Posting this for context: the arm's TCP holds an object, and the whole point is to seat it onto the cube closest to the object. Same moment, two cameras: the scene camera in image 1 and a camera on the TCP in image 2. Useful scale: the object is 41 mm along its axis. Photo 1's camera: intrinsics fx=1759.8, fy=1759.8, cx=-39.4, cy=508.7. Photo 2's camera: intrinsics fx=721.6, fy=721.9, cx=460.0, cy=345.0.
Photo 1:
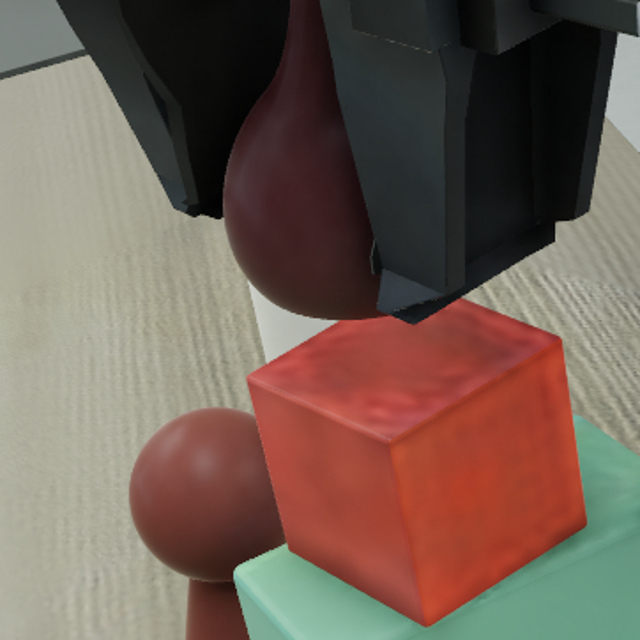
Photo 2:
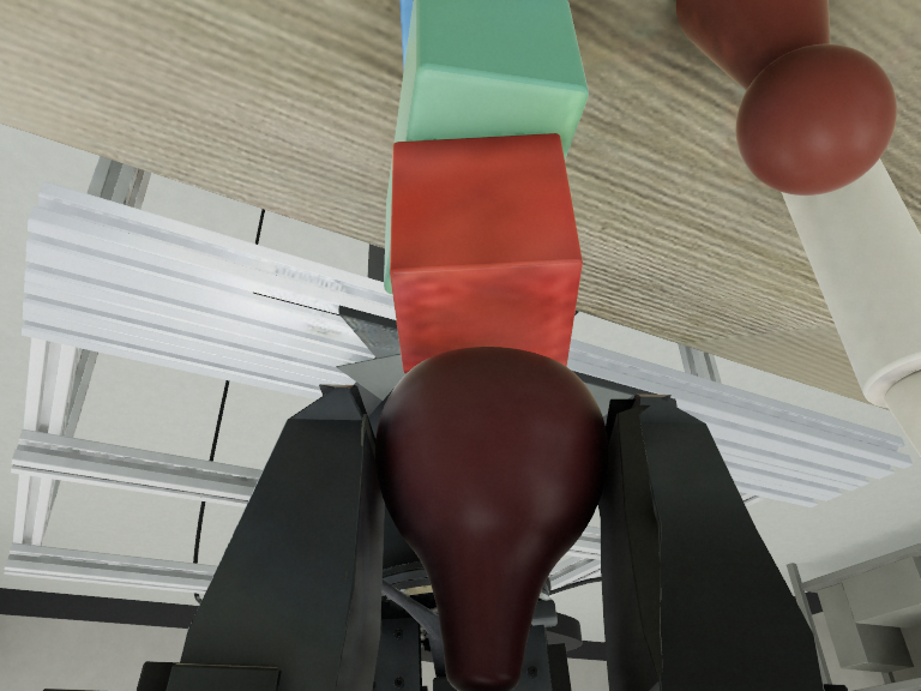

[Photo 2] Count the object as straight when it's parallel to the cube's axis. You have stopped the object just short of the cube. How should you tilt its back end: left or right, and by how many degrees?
Right, 5.3°
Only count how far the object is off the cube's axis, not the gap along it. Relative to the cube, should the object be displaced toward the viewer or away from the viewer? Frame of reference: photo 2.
Away from the viewer
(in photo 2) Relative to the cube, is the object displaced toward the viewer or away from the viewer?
Toward the viewer
